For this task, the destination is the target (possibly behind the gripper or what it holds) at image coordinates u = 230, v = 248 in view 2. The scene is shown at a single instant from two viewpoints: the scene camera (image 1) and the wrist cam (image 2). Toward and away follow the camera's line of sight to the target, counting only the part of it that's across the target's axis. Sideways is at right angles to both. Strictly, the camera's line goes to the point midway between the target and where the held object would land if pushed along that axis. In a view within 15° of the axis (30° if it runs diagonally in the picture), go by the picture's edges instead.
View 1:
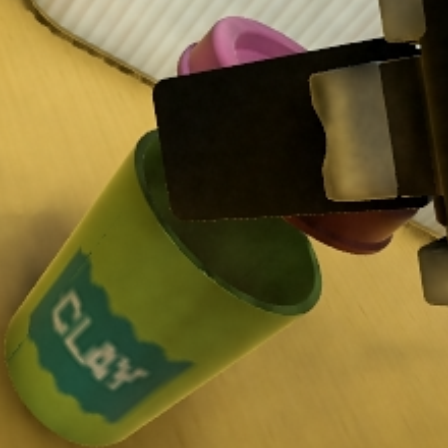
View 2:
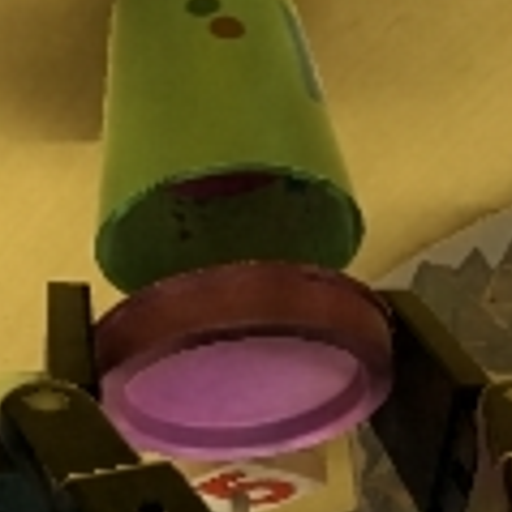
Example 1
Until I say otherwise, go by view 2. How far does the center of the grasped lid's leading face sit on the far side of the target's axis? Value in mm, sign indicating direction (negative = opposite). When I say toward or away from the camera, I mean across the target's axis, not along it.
2
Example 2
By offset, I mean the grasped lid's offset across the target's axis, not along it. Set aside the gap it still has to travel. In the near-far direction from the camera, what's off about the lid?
It's too far from the camera.
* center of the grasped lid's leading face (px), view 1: (284, 143)
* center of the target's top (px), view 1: (231, 213)
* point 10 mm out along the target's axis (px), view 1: (265, 179)
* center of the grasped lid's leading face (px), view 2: (238, 348)
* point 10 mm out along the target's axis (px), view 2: (235, 300)
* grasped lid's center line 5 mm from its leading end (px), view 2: (241, 375)
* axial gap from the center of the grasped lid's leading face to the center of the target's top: 18 mm
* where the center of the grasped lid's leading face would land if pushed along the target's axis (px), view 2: (229, 255)
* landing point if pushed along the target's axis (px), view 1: (223, 205)
